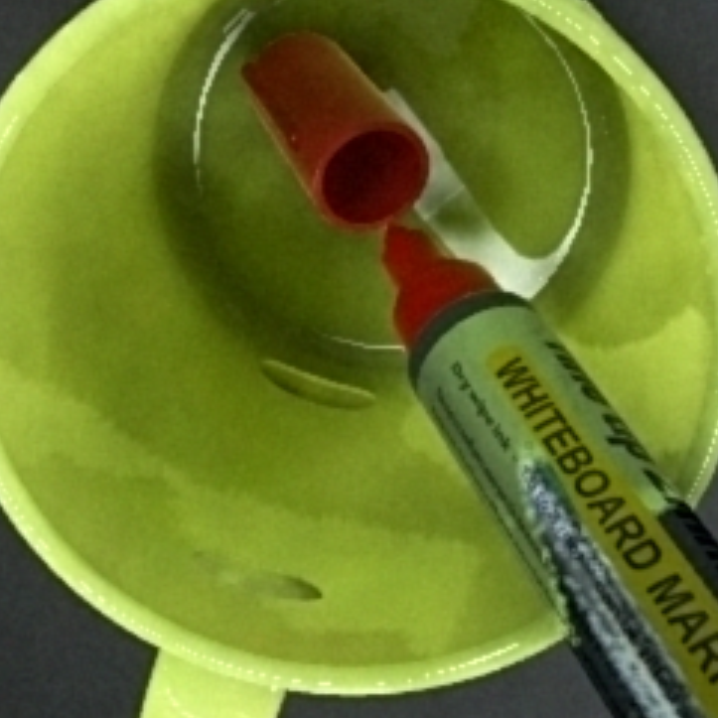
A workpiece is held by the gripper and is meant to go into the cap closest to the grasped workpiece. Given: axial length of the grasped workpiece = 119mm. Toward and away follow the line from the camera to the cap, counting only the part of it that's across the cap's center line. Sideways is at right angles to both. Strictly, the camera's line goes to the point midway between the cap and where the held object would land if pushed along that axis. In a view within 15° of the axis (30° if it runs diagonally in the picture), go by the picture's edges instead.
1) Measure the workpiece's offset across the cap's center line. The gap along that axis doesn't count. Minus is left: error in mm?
-2 mm

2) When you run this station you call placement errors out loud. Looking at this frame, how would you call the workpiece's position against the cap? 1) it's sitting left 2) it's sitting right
1

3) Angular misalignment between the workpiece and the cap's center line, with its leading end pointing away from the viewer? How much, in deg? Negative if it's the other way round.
-2
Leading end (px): (390,227)
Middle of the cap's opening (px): (372,177)
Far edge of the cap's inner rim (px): (397,211)
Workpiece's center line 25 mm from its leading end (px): (467,338)
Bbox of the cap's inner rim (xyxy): [322, 130, 421, 223]
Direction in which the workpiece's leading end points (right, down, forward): [-0.40, -0.53, 0.75]
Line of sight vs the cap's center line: 37°
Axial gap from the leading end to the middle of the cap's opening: 11 mm
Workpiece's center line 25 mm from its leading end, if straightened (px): (466,331)
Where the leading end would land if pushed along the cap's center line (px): (362,189)
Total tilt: 3°
